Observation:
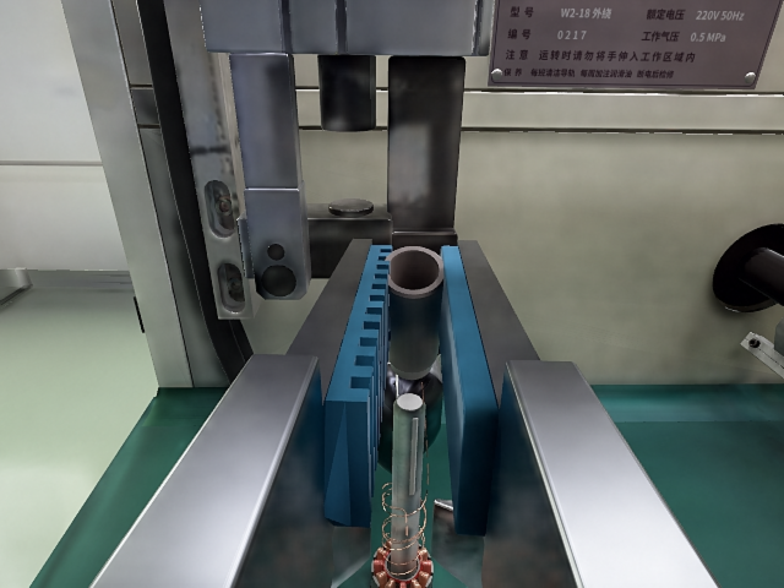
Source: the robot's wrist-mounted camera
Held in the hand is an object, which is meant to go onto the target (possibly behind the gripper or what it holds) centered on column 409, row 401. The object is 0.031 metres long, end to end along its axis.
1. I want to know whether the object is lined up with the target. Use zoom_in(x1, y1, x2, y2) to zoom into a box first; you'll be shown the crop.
zoom_in(280, 200, 560, 480)
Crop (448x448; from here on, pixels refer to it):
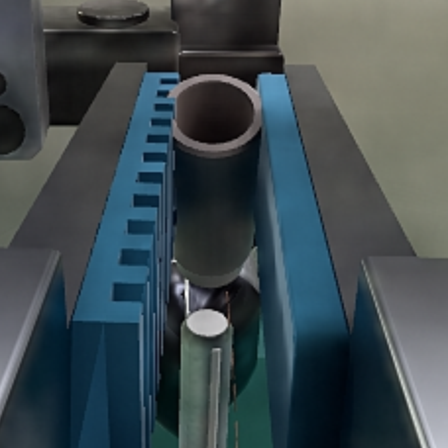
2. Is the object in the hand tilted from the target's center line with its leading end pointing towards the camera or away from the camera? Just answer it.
Away
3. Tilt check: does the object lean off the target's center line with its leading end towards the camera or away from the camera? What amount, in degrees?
Away, 27°
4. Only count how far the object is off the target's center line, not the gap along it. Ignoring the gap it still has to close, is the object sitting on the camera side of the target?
Yes
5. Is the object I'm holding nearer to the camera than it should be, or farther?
It's nearer than it should be.
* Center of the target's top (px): (207, 322)
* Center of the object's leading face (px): (209, 256)
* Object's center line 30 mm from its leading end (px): (212, 114)
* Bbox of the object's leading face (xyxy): [174, 226, 245, 288]
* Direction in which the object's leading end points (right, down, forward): [0.02, 0.60, 0.80]
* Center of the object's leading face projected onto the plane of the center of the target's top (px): (207, 330)
